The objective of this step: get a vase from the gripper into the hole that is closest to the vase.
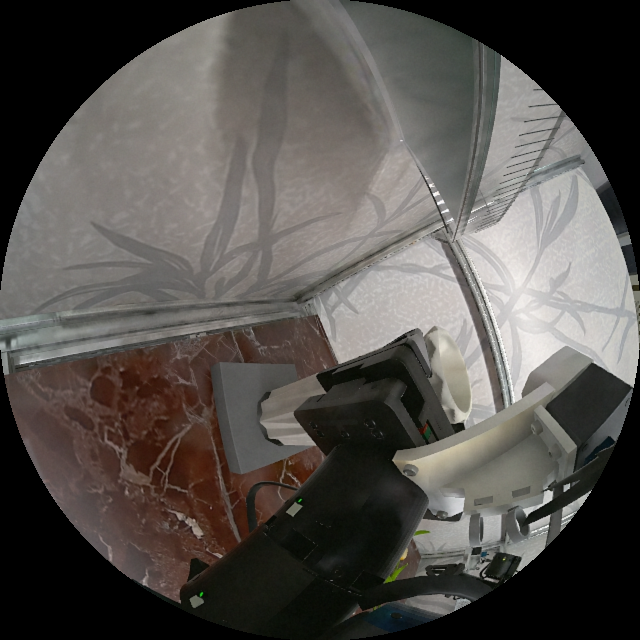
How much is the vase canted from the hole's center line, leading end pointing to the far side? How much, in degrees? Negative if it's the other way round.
15.1

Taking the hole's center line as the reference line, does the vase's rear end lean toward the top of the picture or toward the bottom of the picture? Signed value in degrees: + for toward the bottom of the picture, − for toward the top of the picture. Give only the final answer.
0.3

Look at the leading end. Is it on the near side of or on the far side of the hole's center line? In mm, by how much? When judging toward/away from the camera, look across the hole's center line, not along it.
near side, 4 mm

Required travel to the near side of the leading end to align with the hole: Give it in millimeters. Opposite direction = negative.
-4
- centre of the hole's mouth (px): (280, 417)
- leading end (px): (284, 416)
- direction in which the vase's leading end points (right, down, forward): [-0.61, 0.42, 0.67]
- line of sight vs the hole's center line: 43.1 degrees
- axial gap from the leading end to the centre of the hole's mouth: 14 mm
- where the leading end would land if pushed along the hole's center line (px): (278, 417)
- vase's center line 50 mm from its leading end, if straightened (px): (311, 411)
